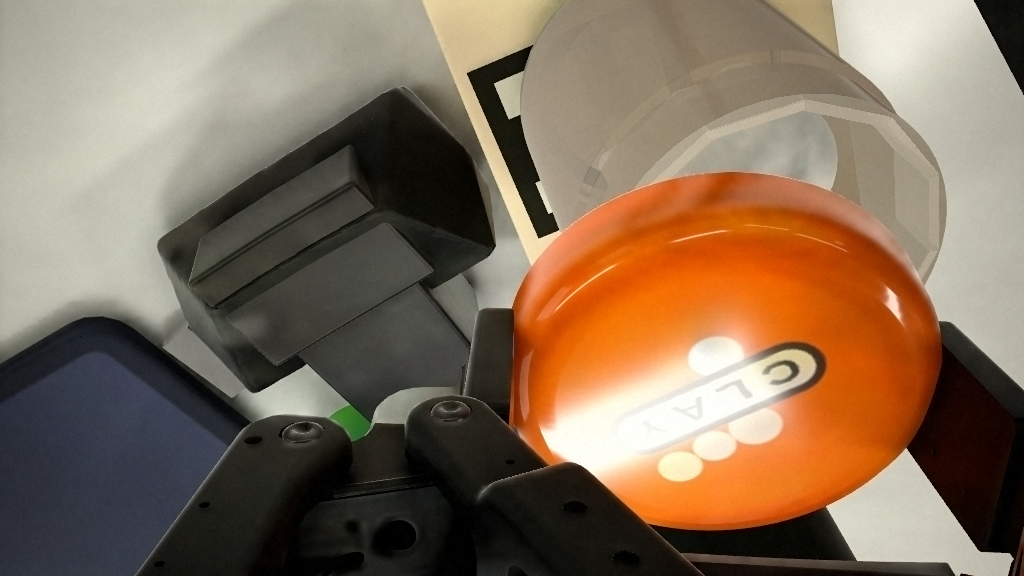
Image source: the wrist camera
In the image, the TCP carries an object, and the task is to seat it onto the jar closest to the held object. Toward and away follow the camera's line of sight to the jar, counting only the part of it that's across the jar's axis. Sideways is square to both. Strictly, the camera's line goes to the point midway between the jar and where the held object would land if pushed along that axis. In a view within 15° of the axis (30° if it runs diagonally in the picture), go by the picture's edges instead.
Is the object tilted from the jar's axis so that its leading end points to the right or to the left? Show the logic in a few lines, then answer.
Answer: Leading end at (709, 345)
10 mm back along its center line: (716, 384)
If it were straight, that would be at (729, 381)
The difference has a component of 12.1 px to the left
At about 5.93 px/mm, that's 12.1 / 5.93 = 2.0 mm
Its back end leans asin(2.0 / 10) = 12° that way, so its leading end points to the right
=> Right
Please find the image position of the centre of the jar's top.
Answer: (775, 265)
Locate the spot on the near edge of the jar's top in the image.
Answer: (701, 136)
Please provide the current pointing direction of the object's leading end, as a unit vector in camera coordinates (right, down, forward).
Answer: [0.05, -0.61, 0.79]
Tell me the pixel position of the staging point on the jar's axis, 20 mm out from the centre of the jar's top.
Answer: (820, 328)
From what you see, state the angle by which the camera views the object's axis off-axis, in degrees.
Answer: 42
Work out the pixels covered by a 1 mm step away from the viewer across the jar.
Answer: 4.1
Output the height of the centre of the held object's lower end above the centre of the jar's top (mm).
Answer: 12.3
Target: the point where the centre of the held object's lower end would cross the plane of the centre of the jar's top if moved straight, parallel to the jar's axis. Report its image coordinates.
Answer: (688, 306)
